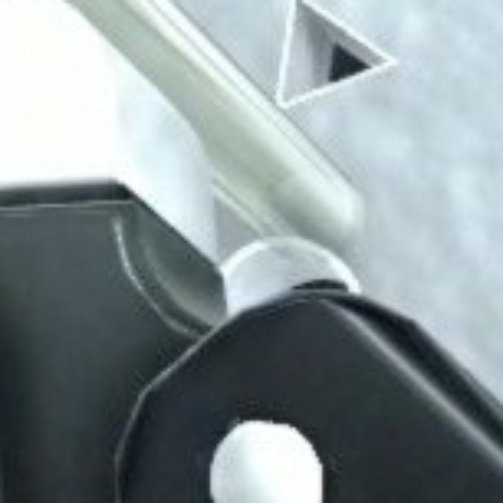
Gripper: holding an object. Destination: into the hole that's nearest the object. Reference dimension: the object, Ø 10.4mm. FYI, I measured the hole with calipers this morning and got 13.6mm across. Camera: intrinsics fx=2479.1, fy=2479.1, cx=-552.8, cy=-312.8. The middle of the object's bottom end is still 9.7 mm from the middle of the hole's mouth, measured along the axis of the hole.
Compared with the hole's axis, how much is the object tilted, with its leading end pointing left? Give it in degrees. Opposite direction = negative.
0

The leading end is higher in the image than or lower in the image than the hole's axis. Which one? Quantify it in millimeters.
Higher, 7.5 mm

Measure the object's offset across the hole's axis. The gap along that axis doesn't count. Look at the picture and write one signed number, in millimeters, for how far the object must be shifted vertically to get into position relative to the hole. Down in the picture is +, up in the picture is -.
+7.5 mm

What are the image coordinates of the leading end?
[309, 212]

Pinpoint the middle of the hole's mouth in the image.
[285, 312]

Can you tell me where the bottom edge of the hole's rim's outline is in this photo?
[295, 381]

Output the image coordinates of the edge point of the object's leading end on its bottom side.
[317, 265]

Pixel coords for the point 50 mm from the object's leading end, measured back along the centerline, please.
[168, 83]

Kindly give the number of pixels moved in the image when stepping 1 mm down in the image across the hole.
10.0

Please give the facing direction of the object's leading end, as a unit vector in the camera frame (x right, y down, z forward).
[0.50, 0.38, 0.78]

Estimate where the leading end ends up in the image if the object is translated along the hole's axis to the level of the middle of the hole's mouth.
[331, 233]

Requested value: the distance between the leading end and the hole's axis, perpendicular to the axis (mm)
9.4 mm
